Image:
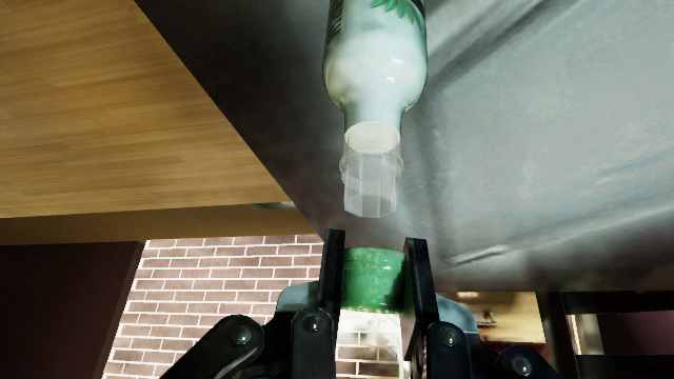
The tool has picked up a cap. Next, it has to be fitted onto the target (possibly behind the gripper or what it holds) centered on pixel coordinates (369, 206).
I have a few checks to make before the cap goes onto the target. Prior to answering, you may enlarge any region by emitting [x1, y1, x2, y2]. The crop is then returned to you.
[270, 180, 440, 350]
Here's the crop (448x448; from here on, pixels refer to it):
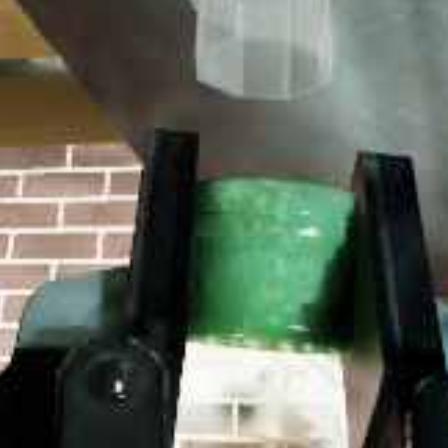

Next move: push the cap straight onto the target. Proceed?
No. Swing the cap's tail end 10° towards the camera, pivoting on its leading end. Move the cap 1.7 mm left and 2.3 mm towards the camera. Then guide it straight on.
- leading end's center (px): [270, 196]
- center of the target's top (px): [263, 69]
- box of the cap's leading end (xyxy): [180, 177, 363, 213]
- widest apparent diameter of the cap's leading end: 183 px
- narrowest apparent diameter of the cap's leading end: 34 px
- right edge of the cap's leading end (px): [363, 203]
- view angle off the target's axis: 63°
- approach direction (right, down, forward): [0.07, -0.87, 0.49]
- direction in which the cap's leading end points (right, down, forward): [0.08, -0.94, 0.32]
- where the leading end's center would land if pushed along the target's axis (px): [274, 76]
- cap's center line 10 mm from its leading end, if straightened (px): [268, 267]
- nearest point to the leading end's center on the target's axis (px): [258, 190]
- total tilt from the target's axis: 10°
